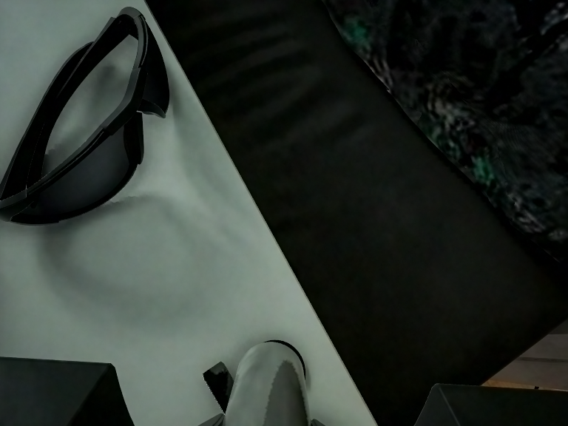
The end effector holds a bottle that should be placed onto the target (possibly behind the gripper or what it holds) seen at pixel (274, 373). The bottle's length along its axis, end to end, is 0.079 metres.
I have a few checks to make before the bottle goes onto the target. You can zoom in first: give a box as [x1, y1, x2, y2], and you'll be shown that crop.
[190, 266, 350, 426]
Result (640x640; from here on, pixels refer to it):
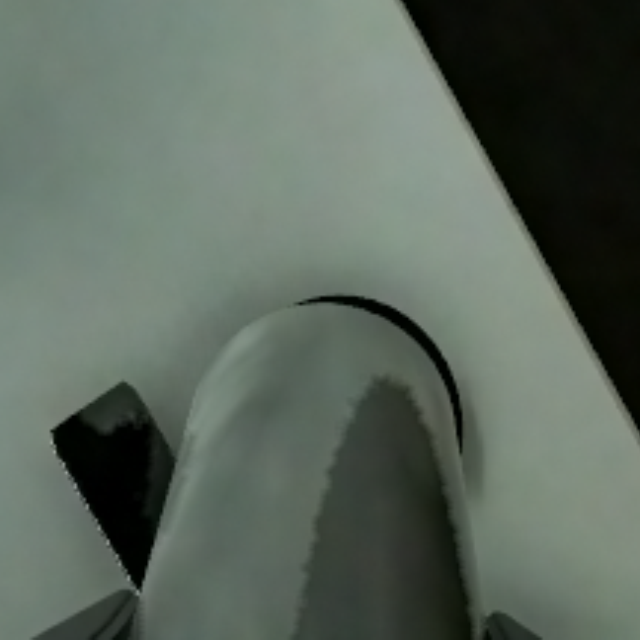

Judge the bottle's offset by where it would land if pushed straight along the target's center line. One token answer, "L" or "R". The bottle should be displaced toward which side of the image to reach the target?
R

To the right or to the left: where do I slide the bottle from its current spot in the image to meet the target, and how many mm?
To the right, 4.8 mm

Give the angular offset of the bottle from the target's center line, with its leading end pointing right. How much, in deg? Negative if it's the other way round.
10.9

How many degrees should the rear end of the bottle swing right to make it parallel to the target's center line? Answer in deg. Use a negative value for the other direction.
10.9

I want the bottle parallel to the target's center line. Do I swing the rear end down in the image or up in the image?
up

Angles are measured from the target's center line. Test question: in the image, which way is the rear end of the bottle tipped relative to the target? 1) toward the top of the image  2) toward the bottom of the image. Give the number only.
2
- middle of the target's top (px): [340, 429]
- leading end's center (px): [321, 437]
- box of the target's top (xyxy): [213, 297, 461, 569]
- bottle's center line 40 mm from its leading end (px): [311, 614]
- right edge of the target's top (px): [464, 427]
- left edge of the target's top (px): [211, 431]
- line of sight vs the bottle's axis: 22.5 degrees
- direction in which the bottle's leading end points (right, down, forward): [-0.01, 0.01, 1.00]

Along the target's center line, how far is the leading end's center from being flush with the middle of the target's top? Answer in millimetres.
Unclear when looking along the axis: about 0 to 20 mm. A side view would help.
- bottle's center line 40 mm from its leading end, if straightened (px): [397, 469]
